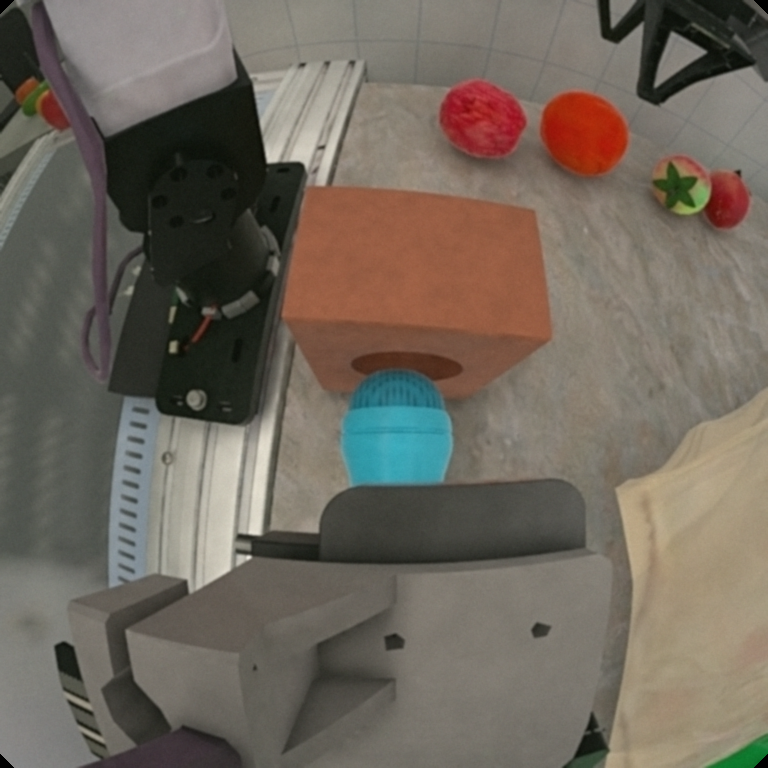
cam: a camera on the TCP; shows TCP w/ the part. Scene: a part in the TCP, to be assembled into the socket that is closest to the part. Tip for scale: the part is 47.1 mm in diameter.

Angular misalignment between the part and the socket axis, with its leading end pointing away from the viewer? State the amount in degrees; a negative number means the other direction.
0
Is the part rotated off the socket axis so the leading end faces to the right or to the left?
left
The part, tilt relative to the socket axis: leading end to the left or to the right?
left
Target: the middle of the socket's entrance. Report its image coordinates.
(406, 368)
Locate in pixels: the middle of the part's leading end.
(396, 371)
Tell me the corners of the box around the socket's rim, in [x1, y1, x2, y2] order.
[350, 351, 463, 381]
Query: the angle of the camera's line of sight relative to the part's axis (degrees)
75 degrees
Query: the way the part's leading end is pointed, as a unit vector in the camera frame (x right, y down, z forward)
[0.00, -0.98, 0.22]
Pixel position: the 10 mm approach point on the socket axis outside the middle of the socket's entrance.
(405, 391)
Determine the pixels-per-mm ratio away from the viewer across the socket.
0.6
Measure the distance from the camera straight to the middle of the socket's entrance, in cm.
15.7 cm
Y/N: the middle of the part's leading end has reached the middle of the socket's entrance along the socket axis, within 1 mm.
yes
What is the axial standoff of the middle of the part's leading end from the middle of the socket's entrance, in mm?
0.3 mm
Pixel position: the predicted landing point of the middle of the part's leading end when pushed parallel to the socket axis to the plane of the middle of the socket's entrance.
(396, 370)
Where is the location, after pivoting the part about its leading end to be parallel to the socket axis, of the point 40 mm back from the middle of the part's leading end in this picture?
(391, 463)
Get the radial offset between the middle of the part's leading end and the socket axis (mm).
6.1 mm
